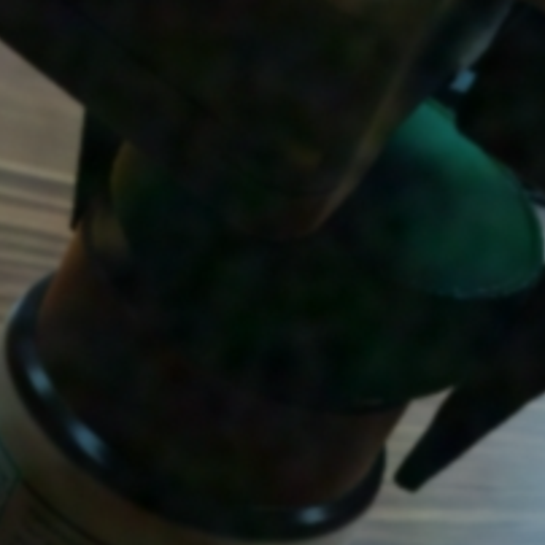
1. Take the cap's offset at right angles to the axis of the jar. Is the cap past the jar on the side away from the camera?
Yes
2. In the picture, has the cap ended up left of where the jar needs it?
No
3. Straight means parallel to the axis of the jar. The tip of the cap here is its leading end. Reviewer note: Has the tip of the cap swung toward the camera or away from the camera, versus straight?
The tip has swung 7.7° away from the camera.
